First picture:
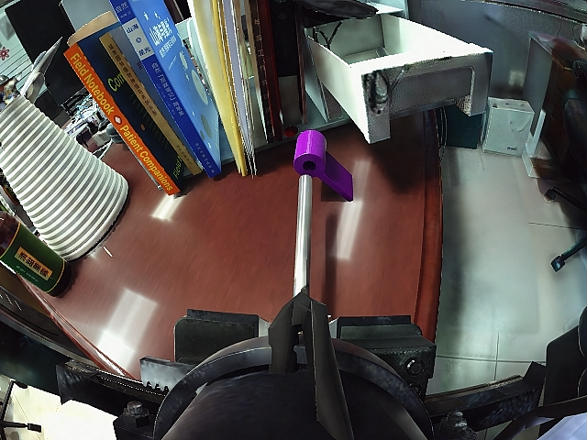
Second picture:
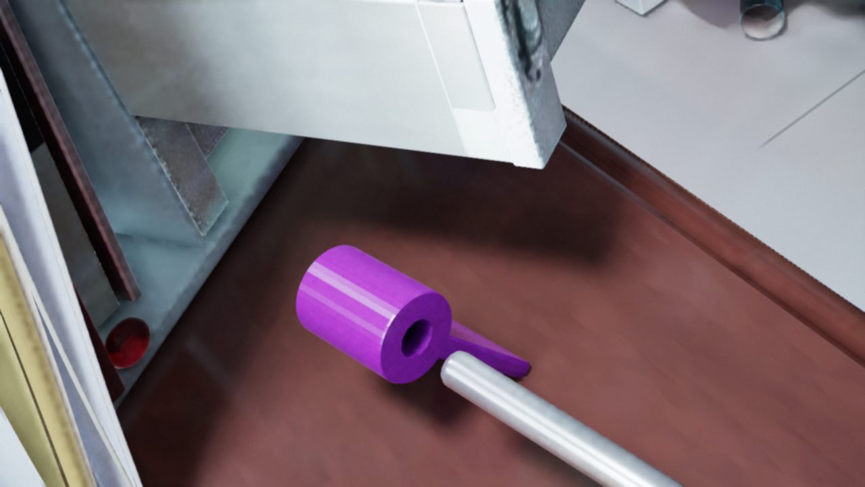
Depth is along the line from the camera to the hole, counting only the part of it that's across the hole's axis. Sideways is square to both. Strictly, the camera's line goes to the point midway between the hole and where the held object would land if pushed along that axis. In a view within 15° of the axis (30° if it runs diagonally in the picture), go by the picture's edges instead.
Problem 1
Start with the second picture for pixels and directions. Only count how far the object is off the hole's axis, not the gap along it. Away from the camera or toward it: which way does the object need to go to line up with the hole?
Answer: away

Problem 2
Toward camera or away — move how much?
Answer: 1 mm away from the camera.

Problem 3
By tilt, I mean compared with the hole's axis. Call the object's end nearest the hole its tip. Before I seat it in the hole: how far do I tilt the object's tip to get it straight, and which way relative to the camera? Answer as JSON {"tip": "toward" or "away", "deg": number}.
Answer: {"tip": "away", "deg": 7}

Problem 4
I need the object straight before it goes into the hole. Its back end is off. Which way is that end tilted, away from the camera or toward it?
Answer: Away from the camera.

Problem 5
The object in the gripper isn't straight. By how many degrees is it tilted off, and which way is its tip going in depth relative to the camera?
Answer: 7°, tip toward the camera

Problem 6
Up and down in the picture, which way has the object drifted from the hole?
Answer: Down
